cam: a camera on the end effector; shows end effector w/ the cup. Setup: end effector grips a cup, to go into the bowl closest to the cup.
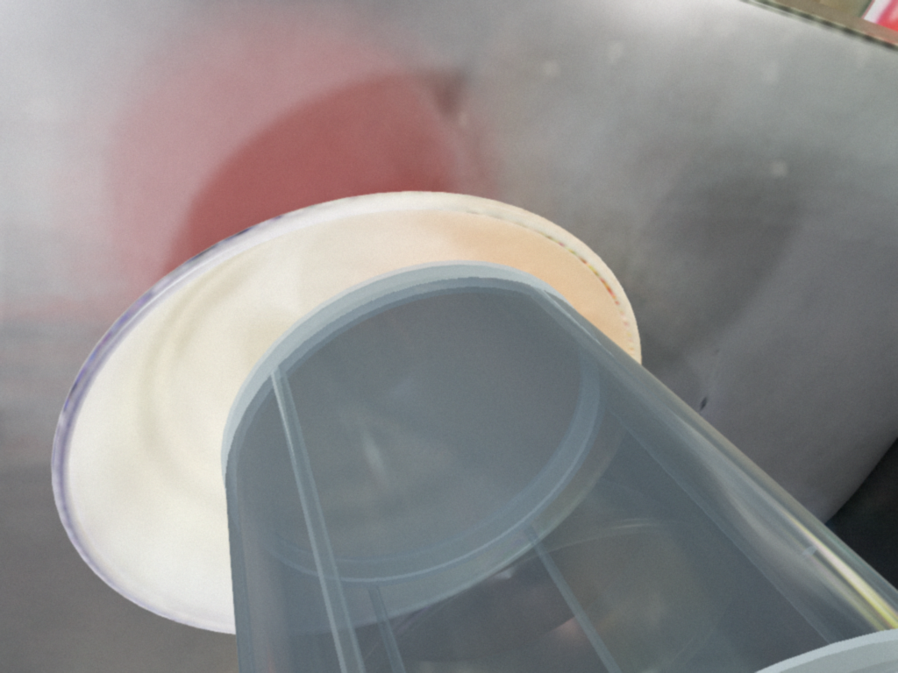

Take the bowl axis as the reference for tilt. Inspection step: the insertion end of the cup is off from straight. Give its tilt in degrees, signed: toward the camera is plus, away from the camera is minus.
-1.7°

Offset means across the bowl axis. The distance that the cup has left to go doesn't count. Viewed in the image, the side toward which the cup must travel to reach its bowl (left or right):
Left

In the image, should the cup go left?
Yes

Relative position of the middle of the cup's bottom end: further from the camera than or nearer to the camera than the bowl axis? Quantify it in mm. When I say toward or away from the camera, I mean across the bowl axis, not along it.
Nearer, 15 mm

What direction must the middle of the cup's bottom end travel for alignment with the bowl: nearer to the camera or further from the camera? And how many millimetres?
Further, 15 mm

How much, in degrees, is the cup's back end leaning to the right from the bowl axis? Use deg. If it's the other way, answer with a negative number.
3.1

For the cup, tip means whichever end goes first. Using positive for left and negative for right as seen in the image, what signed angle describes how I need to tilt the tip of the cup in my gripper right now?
-3.1°

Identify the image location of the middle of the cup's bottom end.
[420, 429]

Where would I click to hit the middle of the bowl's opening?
[380, 461]

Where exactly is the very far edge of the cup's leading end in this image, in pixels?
[459, 538]

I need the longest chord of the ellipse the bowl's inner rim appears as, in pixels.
584 px

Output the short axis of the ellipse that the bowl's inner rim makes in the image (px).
394 px

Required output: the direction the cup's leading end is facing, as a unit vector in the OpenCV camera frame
[-0.36, -0.55, 0.75]

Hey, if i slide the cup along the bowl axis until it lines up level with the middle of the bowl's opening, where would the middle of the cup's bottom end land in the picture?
[415, 416]
